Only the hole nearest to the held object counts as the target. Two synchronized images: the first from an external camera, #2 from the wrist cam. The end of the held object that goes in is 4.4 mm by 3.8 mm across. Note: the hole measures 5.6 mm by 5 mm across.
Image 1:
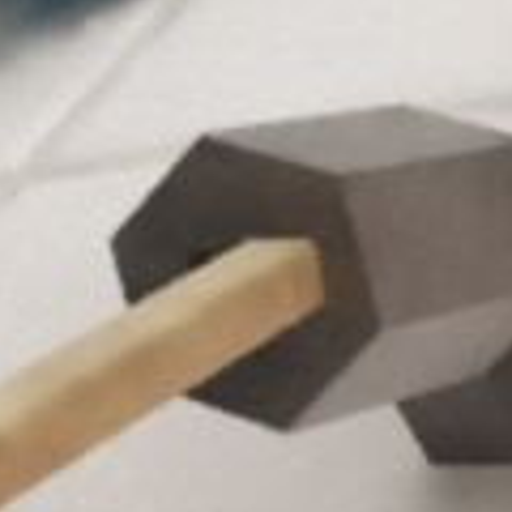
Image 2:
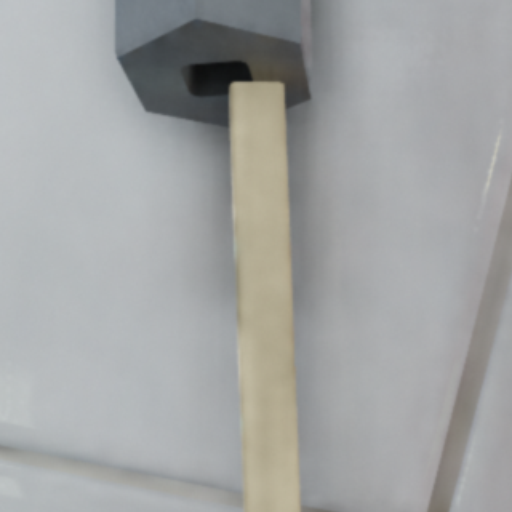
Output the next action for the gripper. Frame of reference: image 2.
Tilt the held object's rear end 9 deg closer to the camera, pivoting on its leading end. Roll it 13 deg counterclockwise, as seen from its rear end. Move the held object 3 mm left. Then guide it straight in.
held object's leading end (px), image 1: [281, 274]
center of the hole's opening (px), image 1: [241, 283]
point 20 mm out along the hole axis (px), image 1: [50, 325]
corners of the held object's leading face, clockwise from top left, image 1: [238, 240], [315, 239], [325, 308], [248, 308]
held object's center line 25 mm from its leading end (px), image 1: [62, 405]
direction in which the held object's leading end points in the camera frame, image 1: [0.61, -0.19, 0.77]
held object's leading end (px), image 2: [256, 90]
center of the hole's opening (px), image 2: [218, 79]
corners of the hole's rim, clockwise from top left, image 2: [177, 65], [246, 60], [256, 92], [191, 97]
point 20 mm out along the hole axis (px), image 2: [220, 314]
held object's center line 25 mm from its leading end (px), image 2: [267, 395]
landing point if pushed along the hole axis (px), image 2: [255, 77]
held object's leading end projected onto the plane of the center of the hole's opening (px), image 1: [292, 272]
